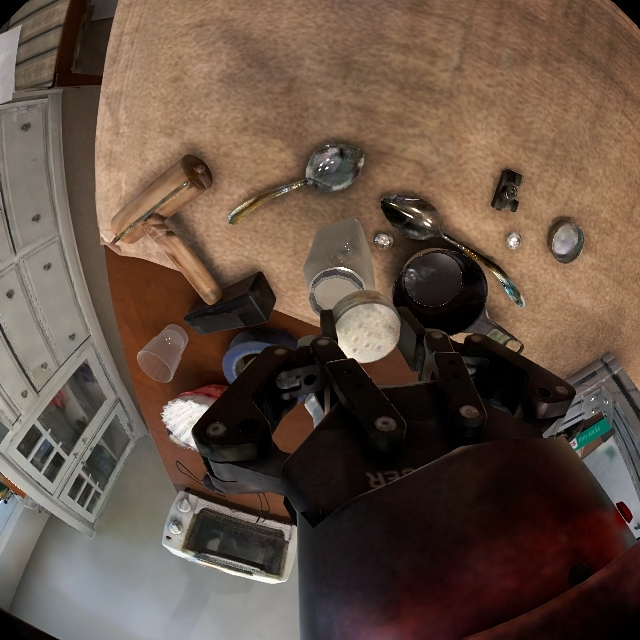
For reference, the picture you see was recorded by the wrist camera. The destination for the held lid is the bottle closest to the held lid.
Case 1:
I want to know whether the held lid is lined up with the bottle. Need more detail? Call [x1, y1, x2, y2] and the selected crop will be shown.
[280, 220, 440, 380]
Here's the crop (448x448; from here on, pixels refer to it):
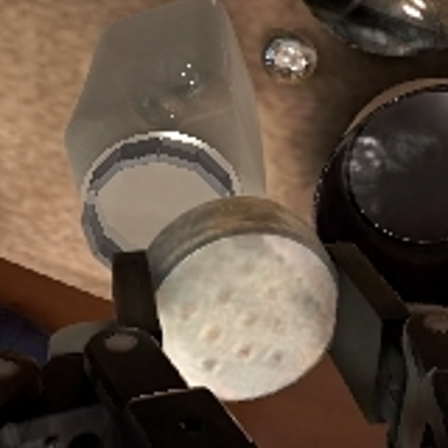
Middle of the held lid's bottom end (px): (231, 281)
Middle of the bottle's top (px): (159, 224)
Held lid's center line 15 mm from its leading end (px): (245, 319)
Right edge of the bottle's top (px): (237, 230)
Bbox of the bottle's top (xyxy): [81, 154, 236, 288]
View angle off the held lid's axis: 32°
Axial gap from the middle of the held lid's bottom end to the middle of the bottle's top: 15 mm
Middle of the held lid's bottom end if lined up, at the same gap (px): (154, 260)
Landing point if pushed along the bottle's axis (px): (231, 244)
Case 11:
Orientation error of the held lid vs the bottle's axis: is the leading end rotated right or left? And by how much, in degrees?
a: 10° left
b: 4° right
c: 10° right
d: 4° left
a
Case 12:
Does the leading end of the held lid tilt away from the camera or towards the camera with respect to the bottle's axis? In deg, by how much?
Away, 5°
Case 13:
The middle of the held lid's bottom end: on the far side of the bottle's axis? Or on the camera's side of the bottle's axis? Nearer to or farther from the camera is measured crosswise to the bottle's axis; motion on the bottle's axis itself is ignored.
Far side
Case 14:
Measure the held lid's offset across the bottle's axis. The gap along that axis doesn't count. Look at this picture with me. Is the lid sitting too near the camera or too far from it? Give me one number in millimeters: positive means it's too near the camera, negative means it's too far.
-4 mm
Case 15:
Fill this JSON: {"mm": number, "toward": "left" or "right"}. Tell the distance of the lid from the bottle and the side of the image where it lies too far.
{"mm": 17, "toward": "right"}
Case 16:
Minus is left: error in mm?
17 mm
